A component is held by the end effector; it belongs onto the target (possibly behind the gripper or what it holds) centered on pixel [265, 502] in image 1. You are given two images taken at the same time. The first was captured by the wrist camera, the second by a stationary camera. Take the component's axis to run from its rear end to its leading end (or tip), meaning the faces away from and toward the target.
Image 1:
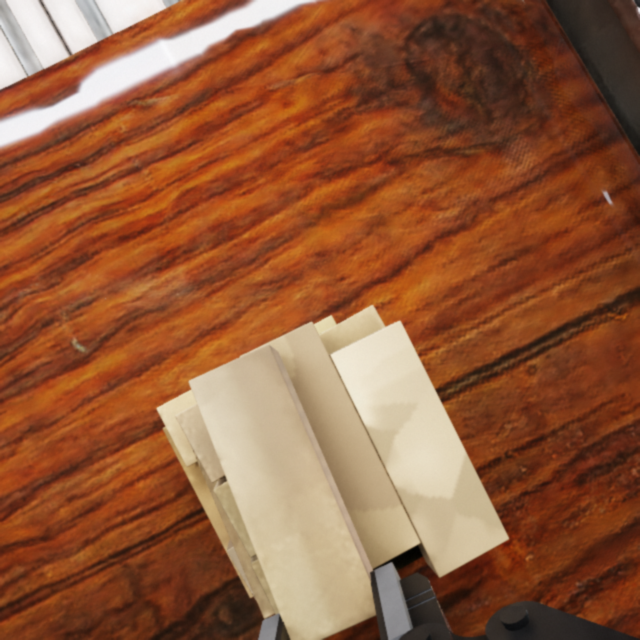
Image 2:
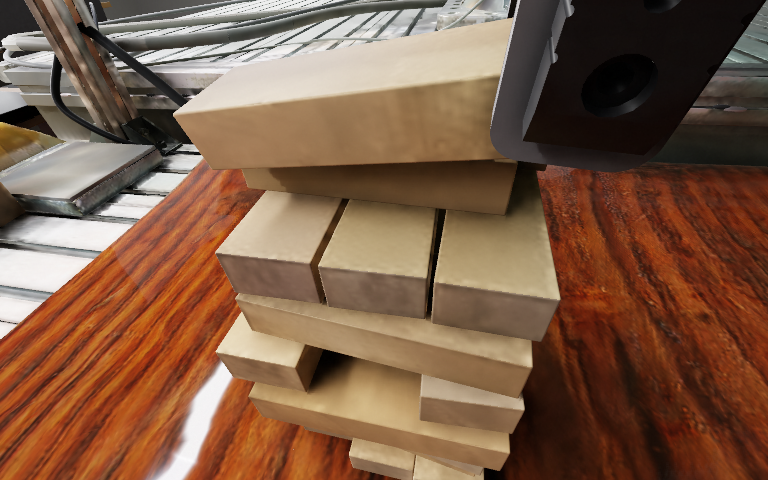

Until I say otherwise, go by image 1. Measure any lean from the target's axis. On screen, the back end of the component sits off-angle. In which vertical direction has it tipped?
Up
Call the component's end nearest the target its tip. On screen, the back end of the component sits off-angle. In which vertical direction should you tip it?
Down
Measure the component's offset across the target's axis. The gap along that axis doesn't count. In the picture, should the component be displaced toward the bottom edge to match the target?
Yes
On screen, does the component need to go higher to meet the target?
No
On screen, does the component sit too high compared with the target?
Yes
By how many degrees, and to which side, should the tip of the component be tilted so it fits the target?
11° to the left
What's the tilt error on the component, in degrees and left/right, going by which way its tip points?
11° right
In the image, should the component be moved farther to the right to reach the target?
No
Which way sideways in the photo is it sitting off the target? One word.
right
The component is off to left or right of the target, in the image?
Right
